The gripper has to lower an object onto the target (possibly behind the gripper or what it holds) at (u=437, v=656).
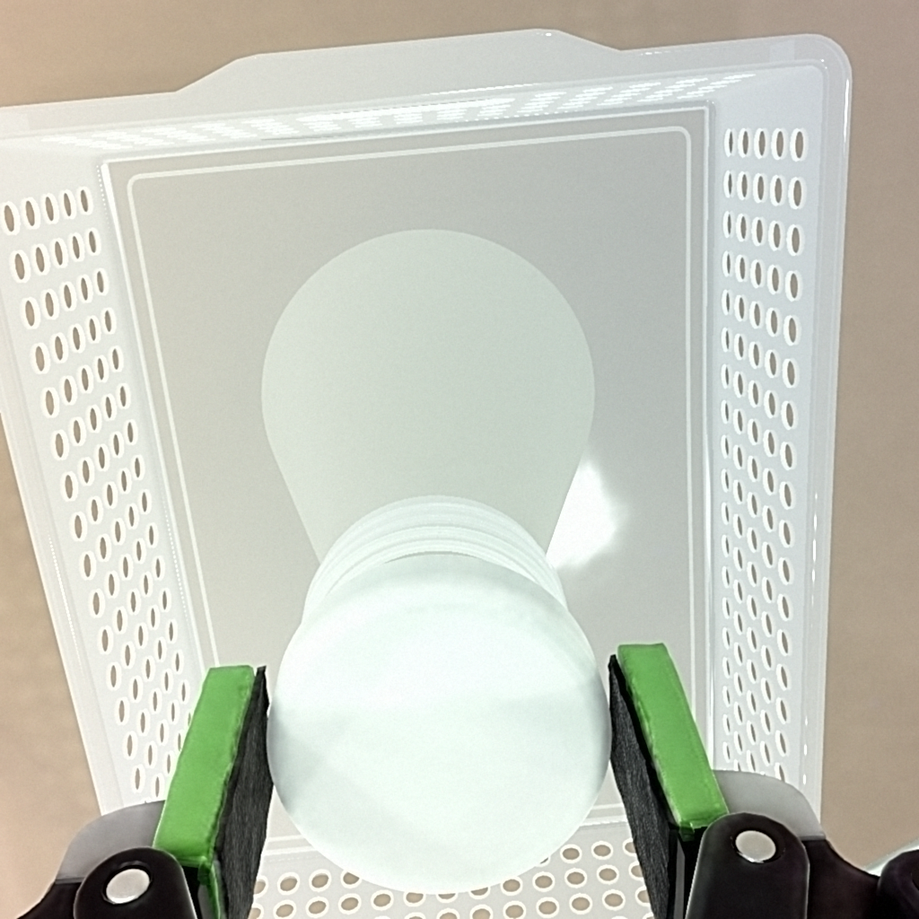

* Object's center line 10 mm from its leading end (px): [440, 737]
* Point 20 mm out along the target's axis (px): [439, 727]
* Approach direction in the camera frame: [-0.04, -0.33, 0.94]
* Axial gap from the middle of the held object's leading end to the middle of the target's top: 4 mm
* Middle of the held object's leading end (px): [439, 704]
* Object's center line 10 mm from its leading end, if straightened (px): [440, 740]
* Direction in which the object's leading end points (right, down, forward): [-0.04, -0.26, 0.96]
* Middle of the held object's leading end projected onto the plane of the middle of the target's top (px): [438, 691]
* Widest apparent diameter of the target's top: 277 px
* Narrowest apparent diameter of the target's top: 243 px
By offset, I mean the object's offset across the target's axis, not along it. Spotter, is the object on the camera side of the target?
No
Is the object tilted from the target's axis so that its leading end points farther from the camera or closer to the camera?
Farther
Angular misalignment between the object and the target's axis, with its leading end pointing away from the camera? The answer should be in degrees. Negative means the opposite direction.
4
